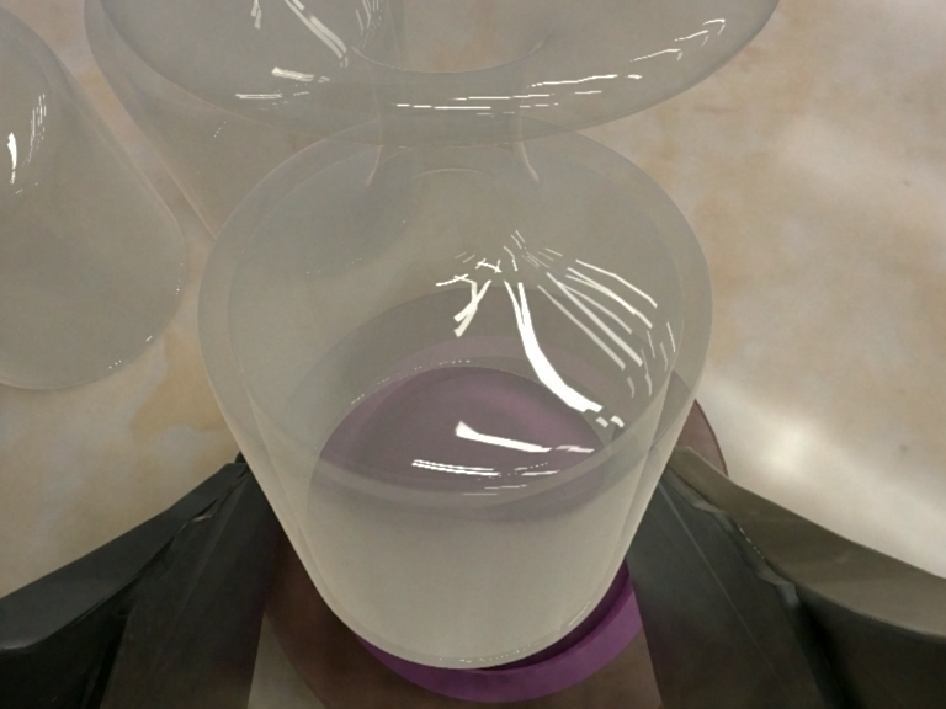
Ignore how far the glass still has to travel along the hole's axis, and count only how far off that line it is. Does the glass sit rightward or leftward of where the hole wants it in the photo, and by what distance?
Leftward, 6.5 mm
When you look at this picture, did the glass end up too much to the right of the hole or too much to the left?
left
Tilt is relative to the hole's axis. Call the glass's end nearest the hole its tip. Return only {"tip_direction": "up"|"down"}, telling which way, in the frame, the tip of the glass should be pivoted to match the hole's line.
{"tip_direction": "up"}
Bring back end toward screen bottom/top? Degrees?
Toward screen bottom, 16°
